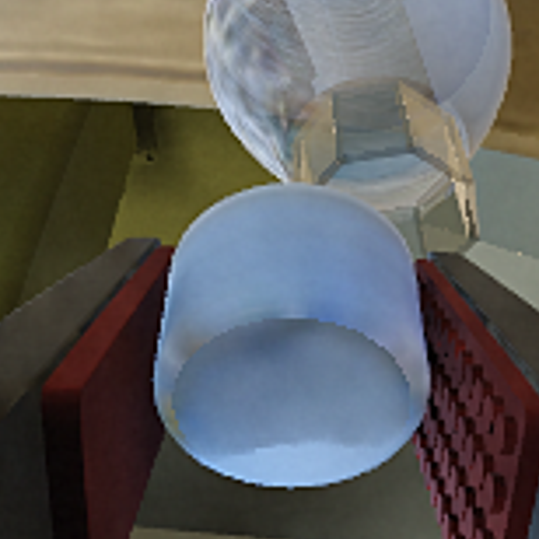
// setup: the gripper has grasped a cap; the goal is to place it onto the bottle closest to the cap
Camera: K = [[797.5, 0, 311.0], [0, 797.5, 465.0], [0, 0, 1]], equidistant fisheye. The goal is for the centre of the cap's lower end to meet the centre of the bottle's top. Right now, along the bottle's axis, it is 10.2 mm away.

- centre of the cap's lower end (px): [292, 284]
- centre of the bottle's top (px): [389, 224]
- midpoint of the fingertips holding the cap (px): [290, 328]
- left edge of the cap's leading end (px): [172, 294]
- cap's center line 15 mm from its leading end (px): [291, 362]
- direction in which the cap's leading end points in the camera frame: [-0.01, -0.77, 0.64]
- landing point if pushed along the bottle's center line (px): [292, 236]
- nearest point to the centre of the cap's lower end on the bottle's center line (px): [395, 271]
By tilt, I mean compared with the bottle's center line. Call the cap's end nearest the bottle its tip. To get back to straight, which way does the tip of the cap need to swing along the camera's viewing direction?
Toward the camera
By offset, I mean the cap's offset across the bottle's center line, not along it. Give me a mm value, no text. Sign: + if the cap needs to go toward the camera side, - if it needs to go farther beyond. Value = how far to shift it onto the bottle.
1.0
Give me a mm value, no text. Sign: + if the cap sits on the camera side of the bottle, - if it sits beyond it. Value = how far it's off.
-1.0
